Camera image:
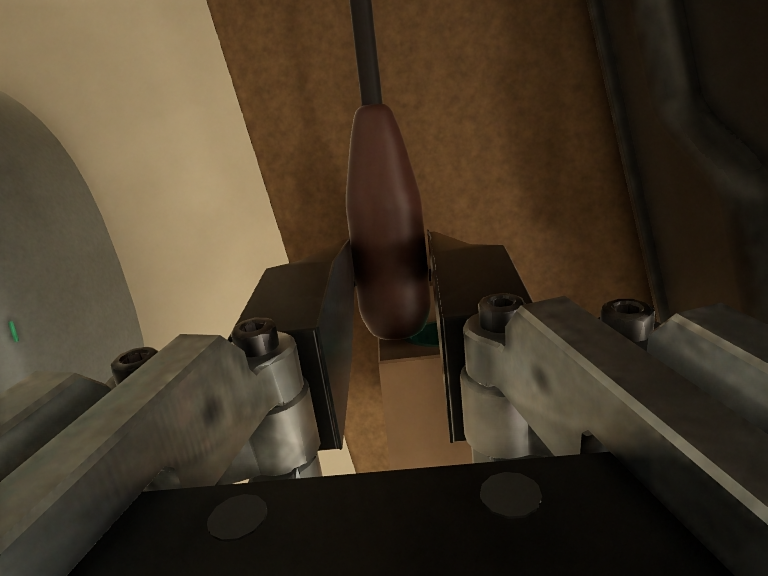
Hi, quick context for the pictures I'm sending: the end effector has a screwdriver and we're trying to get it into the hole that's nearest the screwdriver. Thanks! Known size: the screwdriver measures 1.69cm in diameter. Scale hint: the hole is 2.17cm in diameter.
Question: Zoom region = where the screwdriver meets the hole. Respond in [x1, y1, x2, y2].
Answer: [250, 100, 570, 420]
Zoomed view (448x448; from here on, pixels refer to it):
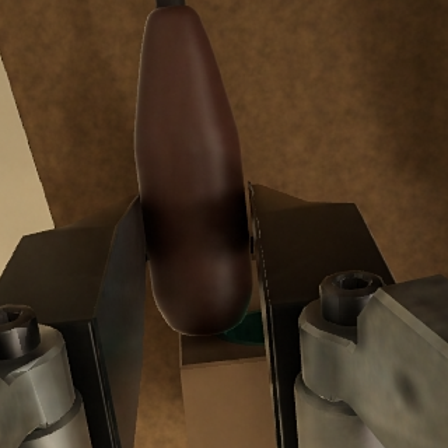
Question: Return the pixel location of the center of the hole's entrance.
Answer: (287, 323)
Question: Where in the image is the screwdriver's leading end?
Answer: (207, 326)
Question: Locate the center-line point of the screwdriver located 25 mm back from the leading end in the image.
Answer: (191, 180)
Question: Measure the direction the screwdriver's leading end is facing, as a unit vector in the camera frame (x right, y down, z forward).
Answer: [0.11, 0.97, 0.24]
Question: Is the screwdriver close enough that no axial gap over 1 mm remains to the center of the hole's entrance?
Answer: Yes
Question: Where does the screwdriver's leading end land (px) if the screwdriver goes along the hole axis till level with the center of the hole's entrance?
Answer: (207, 329)
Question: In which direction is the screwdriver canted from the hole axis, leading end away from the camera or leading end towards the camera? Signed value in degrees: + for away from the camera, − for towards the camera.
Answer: 4
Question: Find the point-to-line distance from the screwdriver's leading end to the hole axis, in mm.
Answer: 13.5
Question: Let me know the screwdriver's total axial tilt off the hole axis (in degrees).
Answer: 4
